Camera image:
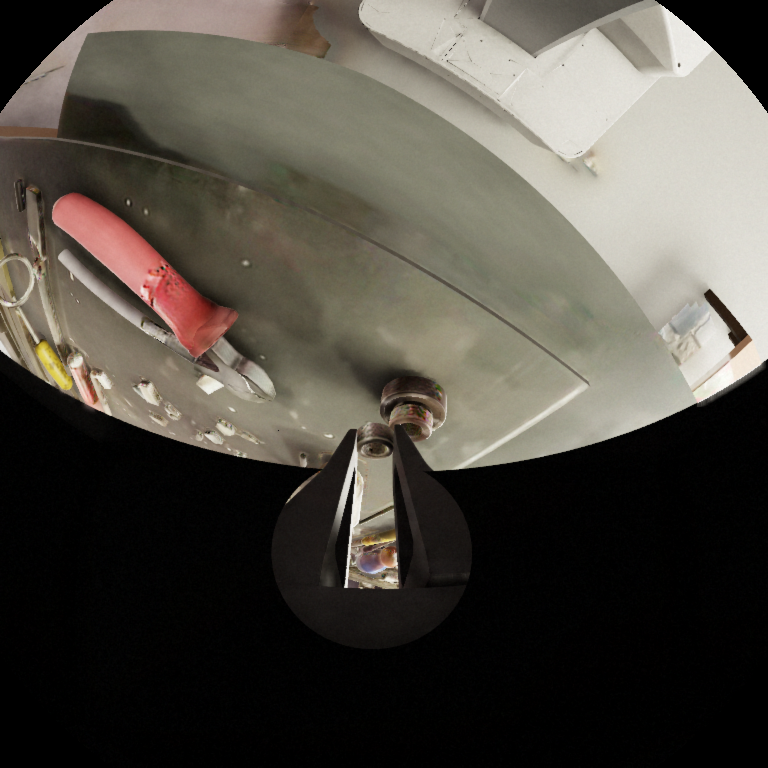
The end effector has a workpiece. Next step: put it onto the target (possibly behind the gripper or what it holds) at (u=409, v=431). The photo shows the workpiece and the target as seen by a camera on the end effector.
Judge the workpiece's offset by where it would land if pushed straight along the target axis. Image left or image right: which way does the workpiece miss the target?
Image left
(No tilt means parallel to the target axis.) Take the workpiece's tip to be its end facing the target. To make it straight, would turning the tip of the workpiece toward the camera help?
Yes
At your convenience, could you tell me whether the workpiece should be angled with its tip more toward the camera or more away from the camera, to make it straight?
Toward
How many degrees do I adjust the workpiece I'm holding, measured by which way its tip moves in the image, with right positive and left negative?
9.1°
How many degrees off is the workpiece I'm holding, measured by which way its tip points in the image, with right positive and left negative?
-9.1°
